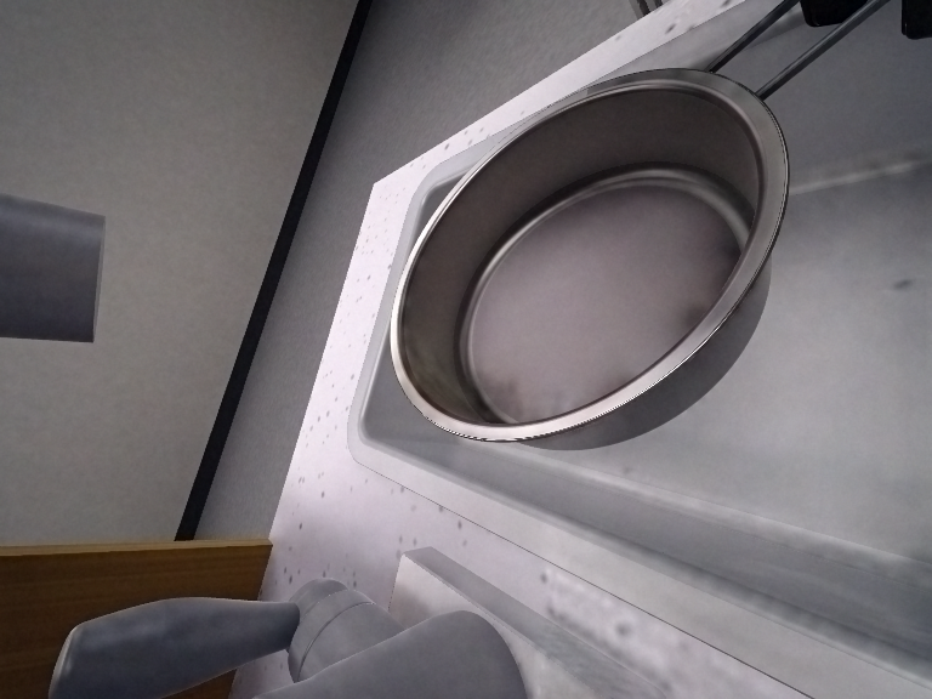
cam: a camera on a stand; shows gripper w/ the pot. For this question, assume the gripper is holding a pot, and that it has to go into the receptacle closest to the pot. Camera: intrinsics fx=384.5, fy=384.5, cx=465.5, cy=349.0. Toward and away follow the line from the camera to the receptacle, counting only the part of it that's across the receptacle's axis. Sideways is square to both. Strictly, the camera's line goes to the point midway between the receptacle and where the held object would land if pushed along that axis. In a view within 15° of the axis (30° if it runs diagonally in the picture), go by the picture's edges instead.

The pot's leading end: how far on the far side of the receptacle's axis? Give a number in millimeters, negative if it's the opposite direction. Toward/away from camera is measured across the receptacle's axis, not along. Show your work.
Leading end at (579, 301), receptacle at (556, 286)
Gap along the axis ≈ 19.0 mm
Pushed straight in, it lands at (609, 322)
Its miss has a component of 63.7 px closer to the camera
Scale that way ≈ 2.27 px/mm
Offset = 63.7 / 2.27 = 28.1 mm
Answer: -28.1
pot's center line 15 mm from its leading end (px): (554, 273)
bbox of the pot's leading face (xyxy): [465, 178, 764, 447]
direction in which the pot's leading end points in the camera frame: [0.63, 0.41, 0.66]
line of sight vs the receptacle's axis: 42 deg
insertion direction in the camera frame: [0.70, 0.29, 0.65]
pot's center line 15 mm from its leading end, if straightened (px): (550, 280)
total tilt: 8 deg
